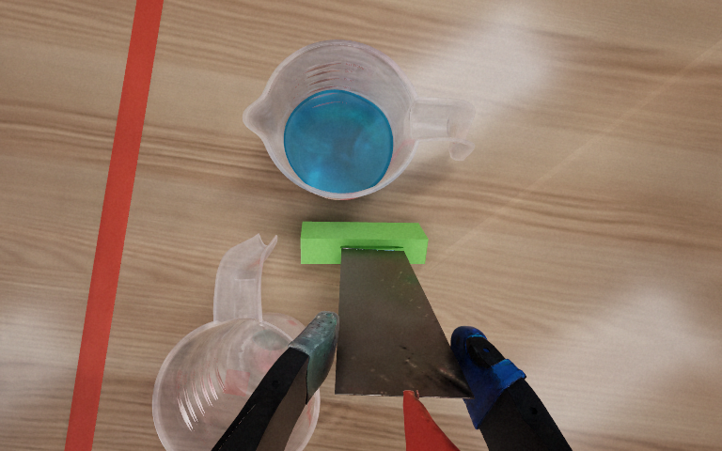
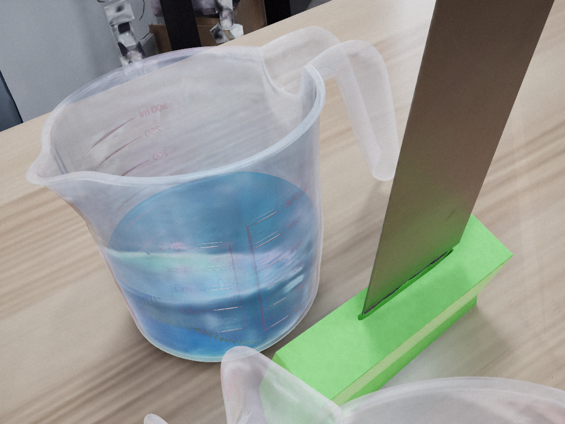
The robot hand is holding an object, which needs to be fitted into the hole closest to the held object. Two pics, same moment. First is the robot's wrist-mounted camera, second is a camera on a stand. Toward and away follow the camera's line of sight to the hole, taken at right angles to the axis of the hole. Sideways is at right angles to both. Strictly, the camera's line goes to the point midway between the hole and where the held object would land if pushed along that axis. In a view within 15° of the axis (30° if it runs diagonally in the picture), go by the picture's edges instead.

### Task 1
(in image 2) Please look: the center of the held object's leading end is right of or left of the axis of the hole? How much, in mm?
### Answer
right, 0.4 mm
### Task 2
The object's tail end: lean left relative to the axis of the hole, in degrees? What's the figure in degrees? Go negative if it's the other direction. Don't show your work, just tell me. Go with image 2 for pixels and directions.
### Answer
10
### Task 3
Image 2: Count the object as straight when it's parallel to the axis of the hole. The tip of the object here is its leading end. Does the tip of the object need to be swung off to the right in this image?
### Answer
No.
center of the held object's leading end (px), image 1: (372, 249)
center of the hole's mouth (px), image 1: (372, 247)
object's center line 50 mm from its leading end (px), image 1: (380, 275)
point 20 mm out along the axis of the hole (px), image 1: (375, 260)
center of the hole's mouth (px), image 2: (407, 282)
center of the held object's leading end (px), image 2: (411, 278)
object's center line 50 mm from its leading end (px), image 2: (449, 168)
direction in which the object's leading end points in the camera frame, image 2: [-0.05, 0.64, 0.76]
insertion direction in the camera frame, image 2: [-0.19, 0.56, 0.81]
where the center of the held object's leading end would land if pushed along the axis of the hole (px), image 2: (408, 282)
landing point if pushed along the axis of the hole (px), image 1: (372, 247)
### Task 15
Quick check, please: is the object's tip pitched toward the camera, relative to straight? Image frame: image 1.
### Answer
No
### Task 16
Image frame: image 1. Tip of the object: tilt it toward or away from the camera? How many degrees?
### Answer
Toward, 10°
